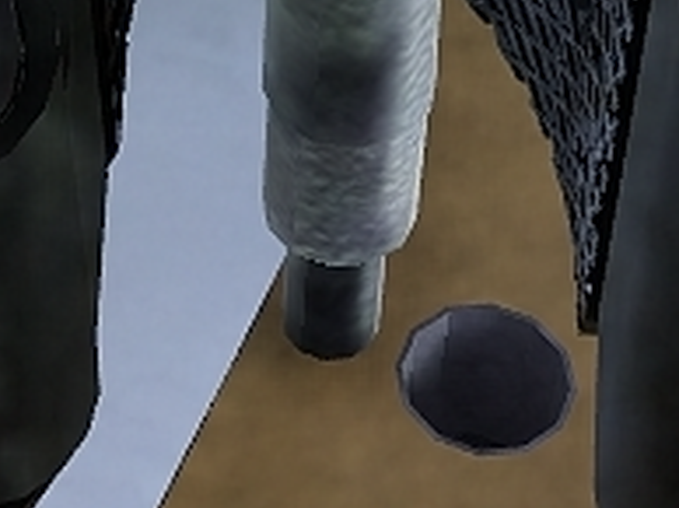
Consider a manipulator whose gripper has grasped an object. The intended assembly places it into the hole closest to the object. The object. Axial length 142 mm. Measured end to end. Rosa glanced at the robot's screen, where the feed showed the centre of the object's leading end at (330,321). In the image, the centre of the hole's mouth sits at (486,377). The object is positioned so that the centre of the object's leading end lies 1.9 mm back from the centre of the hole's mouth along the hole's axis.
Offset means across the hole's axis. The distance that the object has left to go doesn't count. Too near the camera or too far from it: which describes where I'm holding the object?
Too far from it.
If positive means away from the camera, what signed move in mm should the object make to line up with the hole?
-0.9 mm
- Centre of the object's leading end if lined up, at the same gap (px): (489,359)
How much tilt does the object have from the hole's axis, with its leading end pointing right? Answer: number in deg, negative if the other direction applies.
+1
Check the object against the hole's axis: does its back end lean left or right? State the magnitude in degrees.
Left, 1°
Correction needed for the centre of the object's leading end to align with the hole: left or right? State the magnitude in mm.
Right, 9.9 mm
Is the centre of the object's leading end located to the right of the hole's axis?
No
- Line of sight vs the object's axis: 39°
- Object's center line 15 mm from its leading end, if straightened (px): (347,163)
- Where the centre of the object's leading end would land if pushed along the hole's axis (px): (328,340)
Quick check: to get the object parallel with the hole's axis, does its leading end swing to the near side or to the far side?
Far side
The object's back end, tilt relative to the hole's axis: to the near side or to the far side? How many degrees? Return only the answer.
Far side, 3°
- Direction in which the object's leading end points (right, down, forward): [-0.05, 0.81, 0.59]
